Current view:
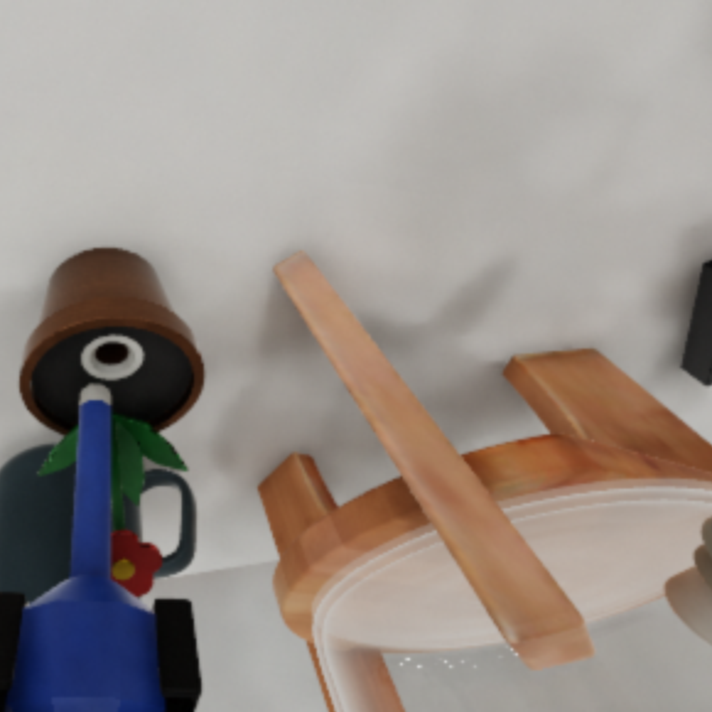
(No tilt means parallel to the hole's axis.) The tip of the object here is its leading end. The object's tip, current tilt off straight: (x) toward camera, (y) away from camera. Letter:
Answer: x
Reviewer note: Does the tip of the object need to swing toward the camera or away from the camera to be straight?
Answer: The tip needs to swing 4° away from the camera.
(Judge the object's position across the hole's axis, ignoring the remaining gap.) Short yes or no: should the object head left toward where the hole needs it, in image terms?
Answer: No
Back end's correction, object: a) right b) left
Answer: a
